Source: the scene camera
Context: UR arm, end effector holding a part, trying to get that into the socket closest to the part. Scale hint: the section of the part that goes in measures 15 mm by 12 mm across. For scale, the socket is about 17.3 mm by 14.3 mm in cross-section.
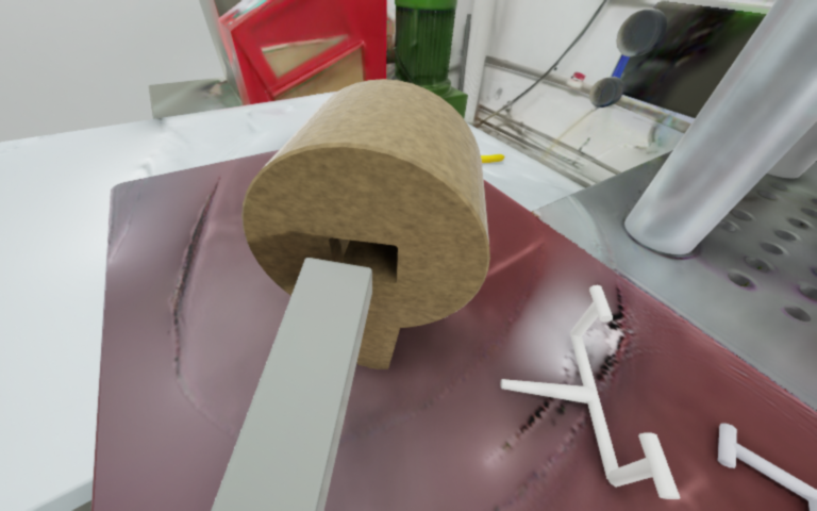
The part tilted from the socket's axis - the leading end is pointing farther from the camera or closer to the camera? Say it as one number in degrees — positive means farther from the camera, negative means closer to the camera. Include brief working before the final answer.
If it were straight, the part would be seen about 52° from end-on
It's seen about 64° from end-on
Its rear end leans 64 - 52 = 12° farther from the camera, so its leading end points closer to the camera
Answer: -12
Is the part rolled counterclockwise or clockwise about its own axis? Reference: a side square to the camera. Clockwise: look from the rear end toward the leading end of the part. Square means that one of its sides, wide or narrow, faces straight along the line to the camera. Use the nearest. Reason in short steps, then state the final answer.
Across its leading end, its midline runs from (309, 268) to (372, 279)
Square to the camera, that would run from (309, 265) to (372, 282)
So it's rolled about 12° counterclockwise
Answer: Counterclockwise
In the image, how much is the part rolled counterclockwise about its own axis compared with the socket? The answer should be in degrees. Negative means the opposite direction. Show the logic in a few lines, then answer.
Across its leading end, its midline runs from (309, 268) to (372, 279)
Matched to the socket, that would run from (310, 270) to (372, 278)
So it's rolled about 5° clockwise
Answer: -5
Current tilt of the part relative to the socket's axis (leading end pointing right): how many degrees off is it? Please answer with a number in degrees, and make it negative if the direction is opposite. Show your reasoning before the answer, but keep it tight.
Leading end at (341, 274)
30 mm back along its center line: (300, 416)
If it were straight, that would be at (291, 407)
The difference has a component of 10.7 px right
At about 5.84 px/mm, that's 10.7 / 5.84 = 1.8 mm
Its rear end leans asin(1.8 / 30) = 3° that way, so its leading end points left
Answer: -3
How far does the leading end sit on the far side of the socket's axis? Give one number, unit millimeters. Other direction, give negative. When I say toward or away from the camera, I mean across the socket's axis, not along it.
-2.2
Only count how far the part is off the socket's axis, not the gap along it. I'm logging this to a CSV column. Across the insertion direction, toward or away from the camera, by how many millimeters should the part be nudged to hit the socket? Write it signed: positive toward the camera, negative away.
-2.2
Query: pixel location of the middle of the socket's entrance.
(364, 261)
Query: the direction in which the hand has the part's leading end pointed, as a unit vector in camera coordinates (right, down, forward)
[0.14, -0.84, 0.53]
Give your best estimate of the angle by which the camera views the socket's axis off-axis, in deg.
48°
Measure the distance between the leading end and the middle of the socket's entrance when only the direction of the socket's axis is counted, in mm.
8.0 mm
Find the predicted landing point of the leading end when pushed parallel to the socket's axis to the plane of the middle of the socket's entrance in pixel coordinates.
(350, 250)
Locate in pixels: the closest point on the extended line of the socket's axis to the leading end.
(357, 285)
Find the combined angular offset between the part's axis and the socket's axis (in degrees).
13°
